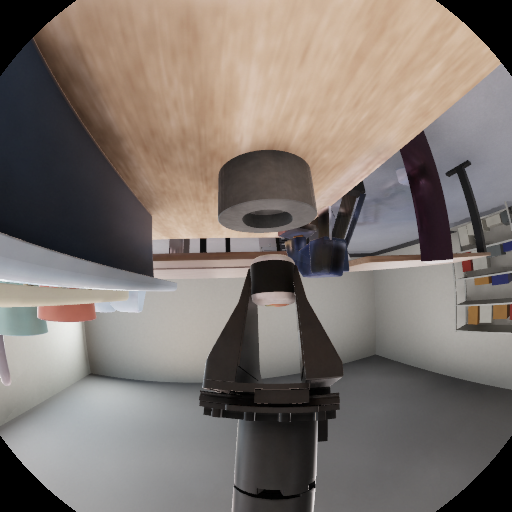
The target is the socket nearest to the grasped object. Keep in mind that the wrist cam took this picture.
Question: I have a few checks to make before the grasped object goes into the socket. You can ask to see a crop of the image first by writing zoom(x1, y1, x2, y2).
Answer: zoom(200, 150, 360, 310)
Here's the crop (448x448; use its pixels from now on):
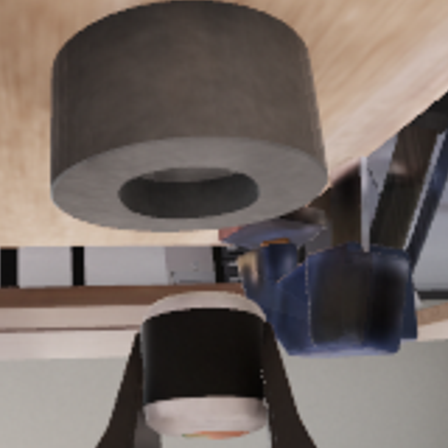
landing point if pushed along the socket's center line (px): (197, 208)
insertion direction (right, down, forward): [-0.05, -0.99, 0.16]
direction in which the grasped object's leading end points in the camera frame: [-0.02, -0.94, 0.33]
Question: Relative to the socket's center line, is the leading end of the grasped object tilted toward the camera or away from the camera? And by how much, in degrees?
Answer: away, 10.3°
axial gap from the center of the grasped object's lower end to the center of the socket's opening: 26.9 mm
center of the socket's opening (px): (189, 195)
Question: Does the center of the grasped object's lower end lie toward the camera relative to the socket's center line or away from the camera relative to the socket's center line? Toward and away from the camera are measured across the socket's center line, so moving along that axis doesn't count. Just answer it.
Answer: away
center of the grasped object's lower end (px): (204, 305)
